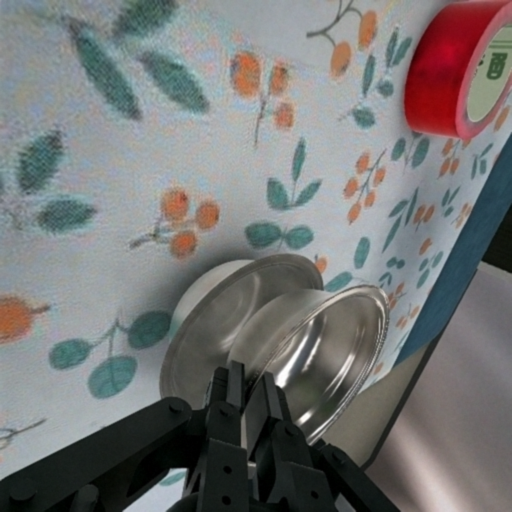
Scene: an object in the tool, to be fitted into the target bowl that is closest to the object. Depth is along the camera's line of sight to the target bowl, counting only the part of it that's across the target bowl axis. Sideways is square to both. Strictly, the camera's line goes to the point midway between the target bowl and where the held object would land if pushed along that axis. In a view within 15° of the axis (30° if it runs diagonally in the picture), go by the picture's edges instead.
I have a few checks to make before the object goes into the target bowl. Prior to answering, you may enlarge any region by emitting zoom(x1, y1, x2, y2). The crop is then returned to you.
zoom(100, 150, 390, 440)
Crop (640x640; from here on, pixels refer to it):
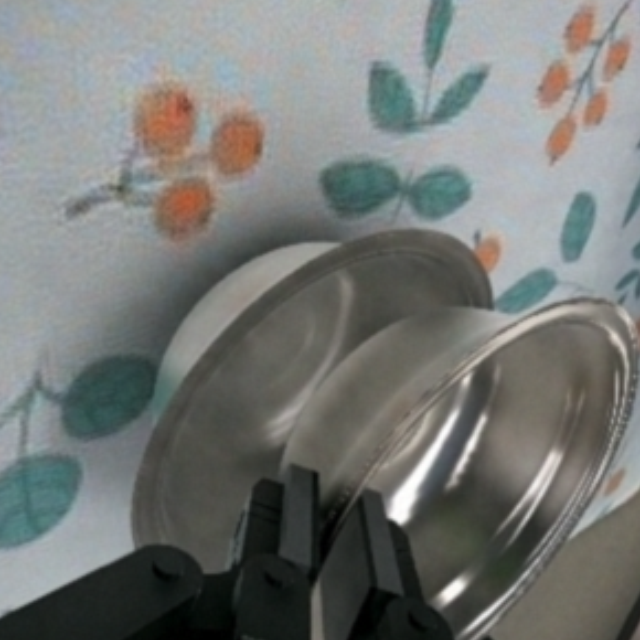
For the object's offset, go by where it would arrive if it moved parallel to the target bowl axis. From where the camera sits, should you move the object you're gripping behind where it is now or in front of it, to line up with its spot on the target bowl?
In front
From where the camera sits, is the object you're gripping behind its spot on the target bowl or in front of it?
Behind
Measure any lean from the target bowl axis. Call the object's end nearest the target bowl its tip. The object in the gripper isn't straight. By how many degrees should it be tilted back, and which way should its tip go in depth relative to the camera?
2°, tip toward the camera
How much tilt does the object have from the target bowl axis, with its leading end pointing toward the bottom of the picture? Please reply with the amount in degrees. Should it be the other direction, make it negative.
1
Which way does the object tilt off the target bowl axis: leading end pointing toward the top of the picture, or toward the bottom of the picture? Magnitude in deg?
1° down
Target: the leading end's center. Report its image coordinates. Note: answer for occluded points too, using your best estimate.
(379, 420)
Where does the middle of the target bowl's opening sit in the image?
(340, 424)
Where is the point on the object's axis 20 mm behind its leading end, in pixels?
(423, 460)
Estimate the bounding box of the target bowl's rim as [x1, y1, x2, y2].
[160, 251, 478, 581]
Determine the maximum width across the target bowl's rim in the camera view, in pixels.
406
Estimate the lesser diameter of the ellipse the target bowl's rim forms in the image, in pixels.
216
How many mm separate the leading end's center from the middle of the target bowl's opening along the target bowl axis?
4.7 mm
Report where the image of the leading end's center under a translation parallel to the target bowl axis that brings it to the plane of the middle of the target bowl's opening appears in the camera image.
(370, 410)
